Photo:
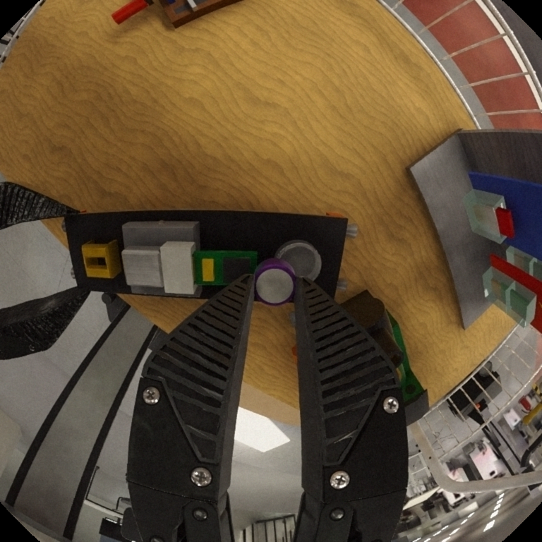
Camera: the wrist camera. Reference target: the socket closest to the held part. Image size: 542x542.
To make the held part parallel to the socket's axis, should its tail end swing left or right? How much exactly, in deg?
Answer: 2° right
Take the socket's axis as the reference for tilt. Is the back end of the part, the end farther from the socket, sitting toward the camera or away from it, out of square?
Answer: Toward the camera
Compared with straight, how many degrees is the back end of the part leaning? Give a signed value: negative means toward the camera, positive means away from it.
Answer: -6°
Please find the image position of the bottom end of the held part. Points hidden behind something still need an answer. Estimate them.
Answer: (274, 277)
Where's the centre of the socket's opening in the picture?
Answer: (298, 266)
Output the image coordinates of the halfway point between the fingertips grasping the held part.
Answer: (274, 281)
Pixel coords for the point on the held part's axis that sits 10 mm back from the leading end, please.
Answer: (274, 286)
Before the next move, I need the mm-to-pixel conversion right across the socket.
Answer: 2.1
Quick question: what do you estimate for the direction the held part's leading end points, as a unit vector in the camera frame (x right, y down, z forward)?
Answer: [0.01, -0.31, 0.95]
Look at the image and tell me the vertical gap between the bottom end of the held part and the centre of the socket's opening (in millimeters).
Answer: 11
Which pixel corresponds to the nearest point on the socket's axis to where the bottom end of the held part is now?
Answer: (302, 276)
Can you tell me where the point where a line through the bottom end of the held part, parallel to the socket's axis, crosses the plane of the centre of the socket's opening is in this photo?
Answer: (272, 267)
